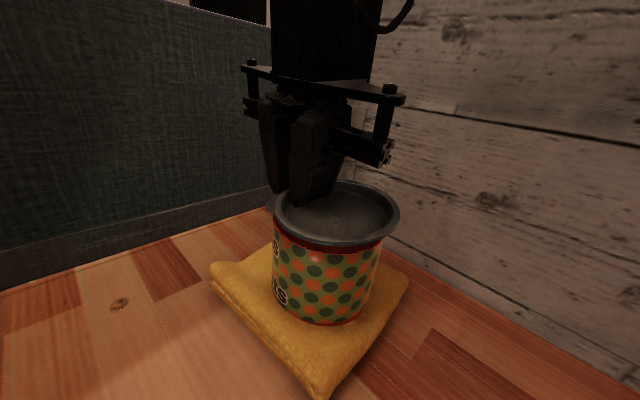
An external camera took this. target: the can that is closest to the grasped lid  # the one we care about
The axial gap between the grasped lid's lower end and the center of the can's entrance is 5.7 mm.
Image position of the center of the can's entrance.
[329, 218]

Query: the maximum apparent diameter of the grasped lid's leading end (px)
104

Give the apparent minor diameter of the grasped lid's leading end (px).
56

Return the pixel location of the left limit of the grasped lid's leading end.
[285, 210]

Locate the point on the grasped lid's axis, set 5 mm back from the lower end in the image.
[336, 206]

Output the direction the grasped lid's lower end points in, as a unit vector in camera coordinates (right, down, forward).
[-0.03, 0.88, 0.48]

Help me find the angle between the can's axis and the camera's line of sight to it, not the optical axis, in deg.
60

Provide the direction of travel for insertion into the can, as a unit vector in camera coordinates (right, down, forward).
[-0.10, 0.89, 0.44]

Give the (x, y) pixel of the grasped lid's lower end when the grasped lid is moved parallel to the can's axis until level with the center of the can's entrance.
[334, 223]

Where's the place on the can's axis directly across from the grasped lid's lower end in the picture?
[330, 209]

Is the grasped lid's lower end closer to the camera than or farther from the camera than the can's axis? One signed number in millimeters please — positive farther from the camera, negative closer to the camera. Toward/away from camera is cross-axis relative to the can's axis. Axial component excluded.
-4.4

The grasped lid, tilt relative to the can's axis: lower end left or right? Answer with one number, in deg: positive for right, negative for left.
4

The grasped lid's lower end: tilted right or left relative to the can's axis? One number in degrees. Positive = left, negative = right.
-4

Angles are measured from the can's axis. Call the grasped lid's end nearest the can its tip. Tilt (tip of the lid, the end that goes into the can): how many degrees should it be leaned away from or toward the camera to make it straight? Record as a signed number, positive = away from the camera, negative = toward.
-3°

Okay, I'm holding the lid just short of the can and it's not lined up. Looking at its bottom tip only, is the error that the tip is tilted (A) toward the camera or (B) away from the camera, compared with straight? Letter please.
B
